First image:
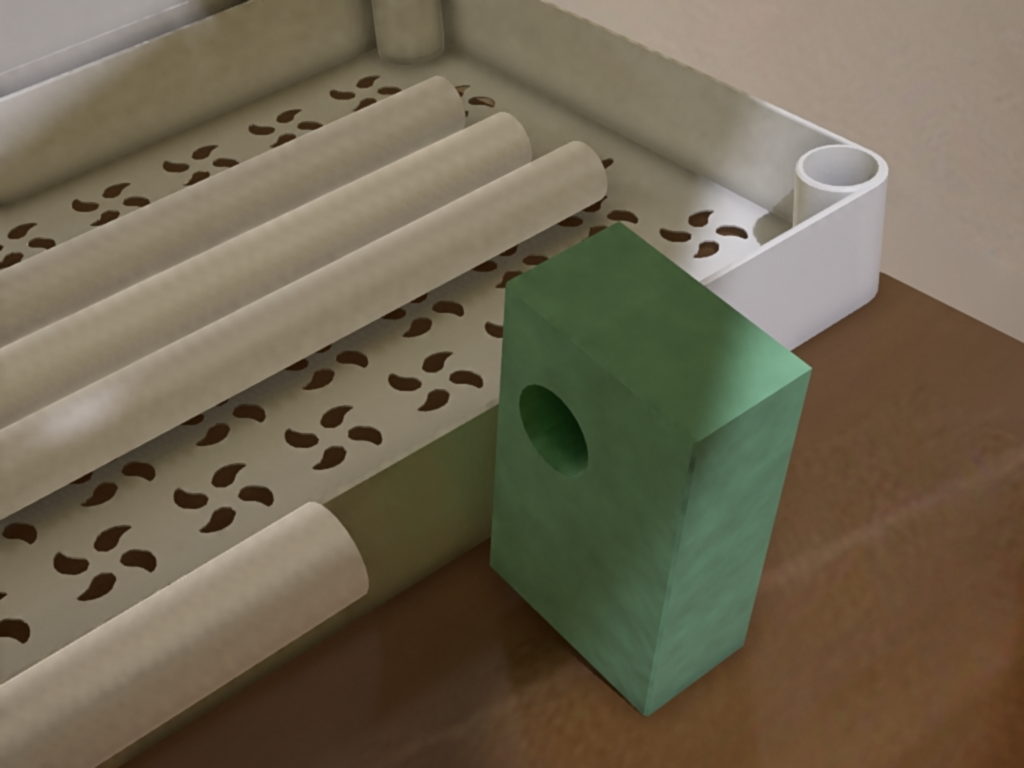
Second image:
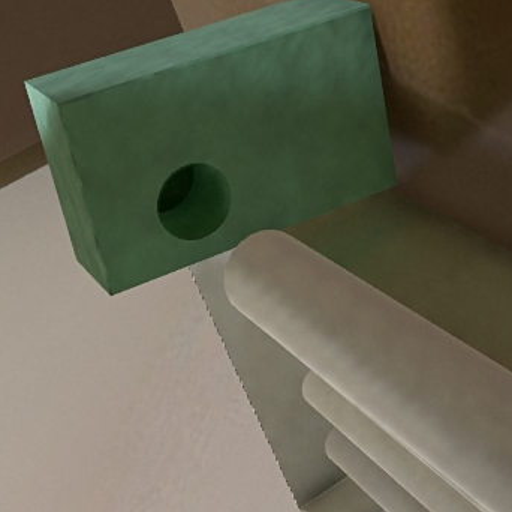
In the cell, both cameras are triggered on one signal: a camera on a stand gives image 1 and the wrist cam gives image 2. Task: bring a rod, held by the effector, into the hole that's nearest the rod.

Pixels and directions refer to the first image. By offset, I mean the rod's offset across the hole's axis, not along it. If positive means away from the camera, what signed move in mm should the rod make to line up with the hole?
+5 mm

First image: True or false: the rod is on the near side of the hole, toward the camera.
True

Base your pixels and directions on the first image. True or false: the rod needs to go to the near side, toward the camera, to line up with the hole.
False

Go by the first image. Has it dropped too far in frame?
No
